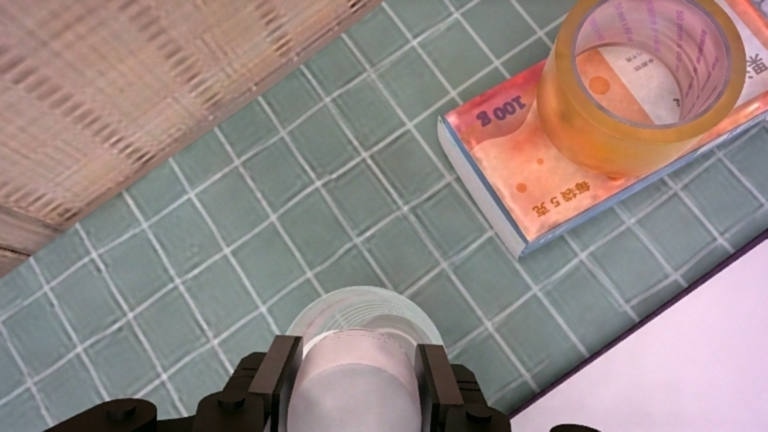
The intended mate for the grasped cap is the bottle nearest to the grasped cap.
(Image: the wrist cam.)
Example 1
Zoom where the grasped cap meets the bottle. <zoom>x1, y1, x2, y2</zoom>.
<zoom>240, 192, 480, 432</zoom>
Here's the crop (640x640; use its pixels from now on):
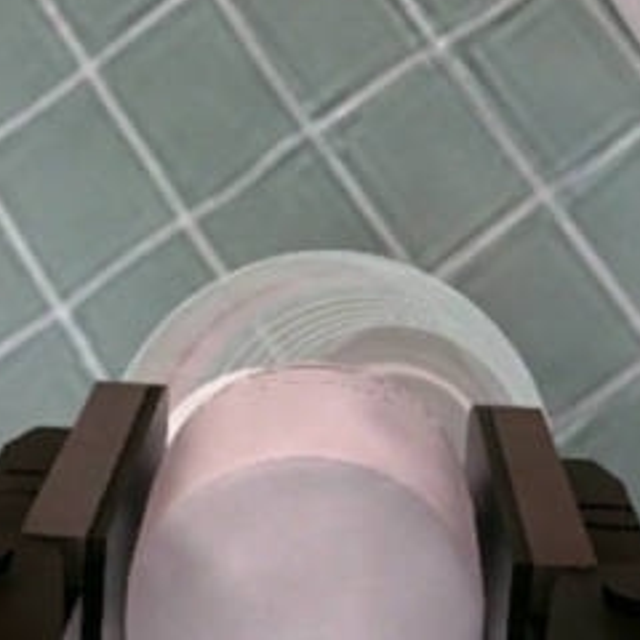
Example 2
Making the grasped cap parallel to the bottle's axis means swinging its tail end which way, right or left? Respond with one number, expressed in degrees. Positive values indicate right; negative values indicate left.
-4
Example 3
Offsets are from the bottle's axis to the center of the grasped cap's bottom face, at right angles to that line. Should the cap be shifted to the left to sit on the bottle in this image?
Yes
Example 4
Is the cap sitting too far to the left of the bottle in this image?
No
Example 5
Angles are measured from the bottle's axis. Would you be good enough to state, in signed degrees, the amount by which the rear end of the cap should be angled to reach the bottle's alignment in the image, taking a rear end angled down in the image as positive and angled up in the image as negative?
-24°
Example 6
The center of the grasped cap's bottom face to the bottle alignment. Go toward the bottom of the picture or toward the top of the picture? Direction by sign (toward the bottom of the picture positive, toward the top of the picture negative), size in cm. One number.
-0.1
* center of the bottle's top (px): (265, 496)
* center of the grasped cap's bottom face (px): (311, 509)
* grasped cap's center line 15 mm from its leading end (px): (306, 587)
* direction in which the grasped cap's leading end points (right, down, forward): [-0.02, -0.18, 0.98]
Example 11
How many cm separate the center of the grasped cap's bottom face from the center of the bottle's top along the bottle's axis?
Hard to tell from nearly end-on: about 0 to 1.6 cm. A look from the side would help.
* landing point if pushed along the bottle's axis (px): (319, 506)
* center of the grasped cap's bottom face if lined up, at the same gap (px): (255, 499)
